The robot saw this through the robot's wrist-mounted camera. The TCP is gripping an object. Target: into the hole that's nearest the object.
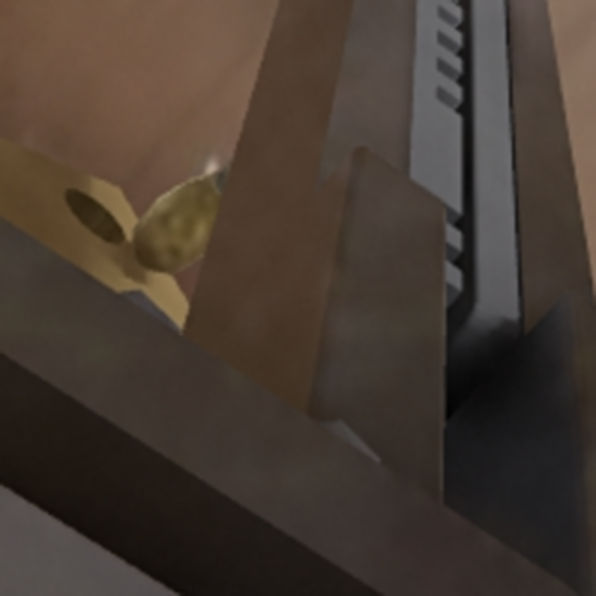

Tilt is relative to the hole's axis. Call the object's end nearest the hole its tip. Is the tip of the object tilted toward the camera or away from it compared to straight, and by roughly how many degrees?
Away from the camera, 14°
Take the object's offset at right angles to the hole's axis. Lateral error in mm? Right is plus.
5.8 mm
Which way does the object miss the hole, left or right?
right
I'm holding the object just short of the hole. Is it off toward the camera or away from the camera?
It's off toward the camera.
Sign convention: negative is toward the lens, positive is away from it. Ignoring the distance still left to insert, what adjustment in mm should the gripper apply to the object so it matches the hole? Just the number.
3.6
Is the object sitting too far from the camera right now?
No
